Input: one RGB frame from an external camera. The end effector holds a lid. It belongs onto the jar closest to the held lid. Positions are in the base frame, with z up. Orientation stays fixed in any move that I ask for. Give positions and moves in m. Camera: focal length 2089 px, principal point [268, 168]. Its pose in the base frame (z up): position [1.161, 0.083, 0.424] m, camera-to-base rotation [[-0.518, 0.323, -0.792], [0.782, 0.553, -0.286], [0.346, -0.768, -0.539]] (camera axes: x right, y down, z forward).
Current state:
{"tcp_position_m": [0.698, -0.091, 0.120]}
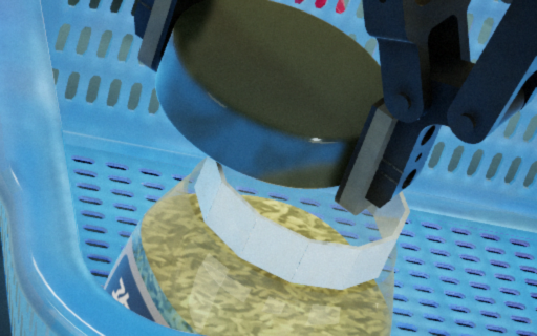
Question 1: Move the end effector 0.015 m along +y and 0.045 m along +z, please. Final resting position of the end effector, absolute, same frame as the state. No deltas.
[0.698, -0.076, 0.165]
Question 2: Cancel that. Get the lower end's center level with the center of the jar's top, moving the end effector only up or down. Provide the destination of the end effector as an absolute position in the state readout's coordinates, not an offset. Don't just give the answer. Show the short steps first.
Now at [0.698, -0.091, 0.120]
Move by [0.000, 0.000, -0.004]
x: 0.698 + 0.000 = 0.698
y: -0.091 + 0.000 = -0.091
z: 0.120 - 0.004 = 0.116
Answer: [0.698, -0.091, 0.116]
